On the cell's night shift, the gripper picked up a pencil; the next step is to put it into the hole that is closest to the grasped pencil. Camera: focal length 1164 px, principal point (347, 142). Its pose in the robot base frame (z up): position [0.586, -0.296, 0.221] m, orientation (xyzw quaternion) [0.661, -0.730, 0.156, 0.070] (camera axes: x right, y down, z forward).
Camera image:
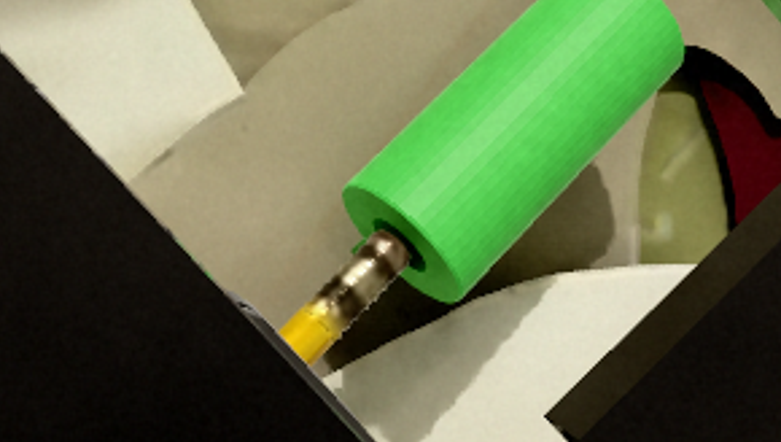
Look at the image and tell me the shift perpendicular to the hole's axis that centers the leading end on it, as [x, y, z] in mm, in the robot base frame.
[-1.6, -1.2, -6.7]
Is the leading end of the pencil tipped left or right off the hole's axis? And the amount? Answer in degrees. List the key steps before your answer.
Leading end at (394, 245)
20 mm back along its center line: (312, 330)
If it were straight, that would be at (311, 329)
The difference has a component of 1.8 px right
At about 6.22 px/mm, that's 1.8 / 6.22 = 0.3 mm
Its back end leans asin(0.3 / 20) = 1° that way, so its leading end points left
Answer: Left, 1 degree
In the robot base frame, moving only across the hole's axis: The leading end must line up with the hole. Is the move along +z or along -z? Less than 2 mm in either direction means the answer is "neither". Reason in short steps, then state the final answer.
Move right ≈ 0.6 mm, along [-0.78, -0.58, 0.21]
Move to the far side ≈ 7.0 mm, along [-0.17, -0.13, -0.98]
z: 0.6 × 0.21 + 7.0 × -0.98 = -6.7 mm
Answer: -z
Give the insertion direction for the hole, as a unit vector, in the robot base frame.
[0.60, -0.80, 0.00]
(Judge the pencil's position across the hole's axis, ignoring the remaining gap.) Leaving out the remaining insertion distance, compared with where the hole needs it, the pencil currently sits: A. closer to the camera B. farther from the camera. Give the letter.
A
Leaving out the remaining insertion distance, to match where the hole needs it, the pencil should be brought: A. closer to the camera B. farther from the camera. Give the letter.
B
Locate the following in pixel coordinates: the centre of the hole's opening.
(399, 245)
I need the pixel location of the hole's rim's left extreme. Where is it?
(373, 219)
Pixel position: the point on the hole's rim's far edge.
(392, 252)
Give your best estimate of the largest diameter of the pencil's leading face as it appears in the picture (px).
47 px
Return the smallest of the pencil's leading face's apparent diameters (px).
15 px
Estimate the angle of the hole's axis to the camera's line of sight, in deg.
73 degrees
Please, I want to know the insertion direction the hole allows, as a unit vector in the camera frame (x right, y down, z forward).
[0.69, -0.65, 0.32]
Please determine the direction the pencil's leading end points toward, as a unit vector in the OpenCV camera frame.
[0.67, -0.65, 0.35]
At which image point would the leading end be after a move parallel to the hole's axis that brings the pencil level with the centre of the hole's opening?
(405, 234)
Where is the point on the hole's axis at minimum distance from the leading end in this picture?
(388, 256)
